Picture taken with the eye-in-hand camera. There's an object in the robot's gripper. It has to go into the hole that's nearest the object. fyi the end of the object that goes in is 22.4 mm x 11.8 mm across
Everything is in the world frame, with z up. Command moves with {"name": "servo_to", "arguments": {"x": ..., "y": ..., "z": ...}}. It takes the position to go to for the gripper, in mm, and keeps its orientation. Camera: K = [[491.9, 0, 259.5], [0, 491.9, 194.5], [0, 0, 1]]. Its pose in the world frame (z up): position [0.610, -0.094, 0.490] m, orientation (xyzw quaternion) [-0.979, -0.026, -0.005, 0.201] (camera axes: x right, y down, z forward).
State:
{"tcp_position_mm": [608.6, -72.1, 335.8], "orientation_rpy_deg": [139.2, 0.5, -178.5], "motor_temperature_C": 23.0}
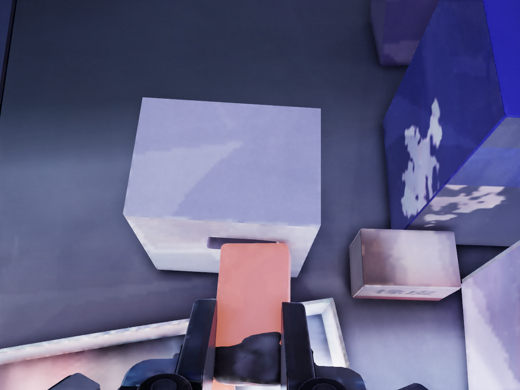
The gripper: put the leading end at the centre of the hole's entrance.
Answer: {"name": "servo_to", "arguments": {"x": 603.8, "y": -71.1, "z": 334.6}}
